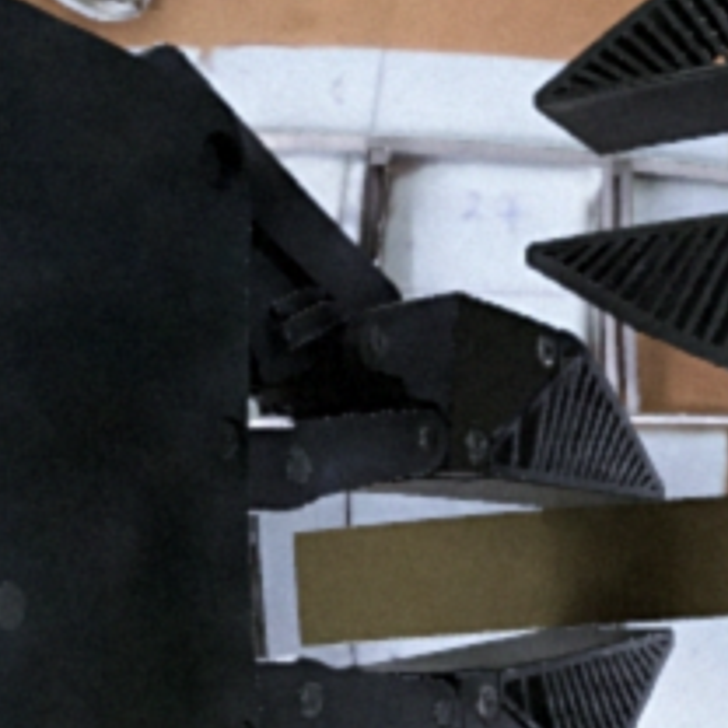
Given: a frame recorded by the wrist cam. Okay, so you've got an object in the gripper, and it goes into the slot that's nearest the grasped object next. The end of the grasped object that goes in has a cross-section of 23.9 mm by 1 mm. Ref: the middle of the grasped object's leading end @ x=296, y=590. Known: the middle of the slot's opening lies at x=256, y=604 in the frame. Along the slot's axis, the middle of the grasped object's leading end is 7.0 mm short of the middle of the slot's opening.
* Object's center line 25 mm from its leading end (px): x=399, y=581
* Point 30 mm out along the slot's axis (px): x=382, y=593
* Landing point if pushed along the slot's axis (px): x=269, y=593
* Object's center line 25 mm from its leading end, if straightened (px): x=400, y=581

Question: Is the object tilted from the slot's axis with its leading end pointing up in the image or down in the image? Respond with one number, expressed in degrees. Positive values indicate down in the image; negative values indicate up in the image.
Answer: 0.0

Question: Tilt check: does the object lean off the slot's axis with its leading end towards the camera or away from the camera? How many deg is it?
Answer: 1.4 deg away

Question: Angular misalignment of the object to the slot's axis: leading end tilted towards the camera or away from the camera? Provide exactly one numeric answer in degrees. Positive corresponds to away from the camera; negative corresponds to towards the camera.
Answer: +1.4

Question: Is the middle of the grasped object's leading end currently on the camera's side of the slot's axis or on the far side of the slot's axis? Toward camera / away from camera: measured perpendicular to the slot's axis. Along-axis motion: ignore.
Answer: Far side

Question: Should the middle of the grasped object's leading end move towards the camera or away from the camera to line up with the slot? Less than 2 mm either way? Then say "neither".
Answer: Towards
